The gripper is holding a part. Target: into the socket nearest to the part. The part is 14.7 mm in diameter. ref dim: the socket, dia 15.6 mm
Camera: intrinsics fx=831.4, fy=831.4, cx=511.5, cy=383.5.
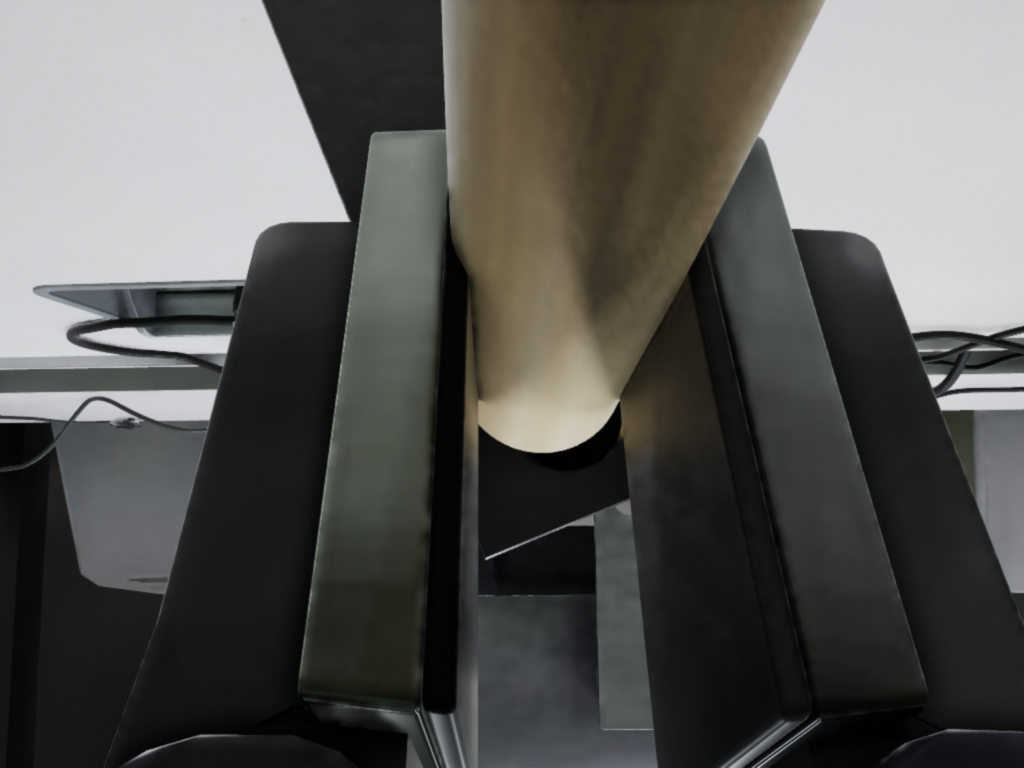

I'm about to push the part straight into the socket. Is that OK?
Not yet. Swing the part's rear end 6° left and 10° down in the image, pivoting on its leading end. Shift the part 1.6 mm right and 0.9 mm down in the image. Then slide it straight in.
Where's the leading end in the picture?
[541, 372]
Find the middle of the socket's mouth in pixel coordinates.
[563, 403]
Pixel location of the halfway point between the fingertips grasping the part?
[551, 230]
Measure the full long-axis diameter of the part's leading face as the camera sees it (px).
164
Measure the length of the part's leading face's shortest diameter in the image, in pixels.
155
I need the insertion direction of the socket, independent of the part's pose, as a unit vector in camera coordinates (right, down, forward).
[0.08, 0.11, 0.99]
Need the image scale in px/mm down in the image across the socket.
8.5
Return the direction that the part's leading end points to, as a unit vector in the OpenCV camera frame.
[-0.03, 0.27, 0.96]
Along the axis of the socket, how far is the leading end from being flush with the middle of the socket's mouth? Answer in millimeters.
Unclear when looking along the axis: roughly 21 to 32 mm. A look from the side would settle it.
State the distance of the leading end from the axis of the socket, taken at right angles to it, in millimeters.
1.8
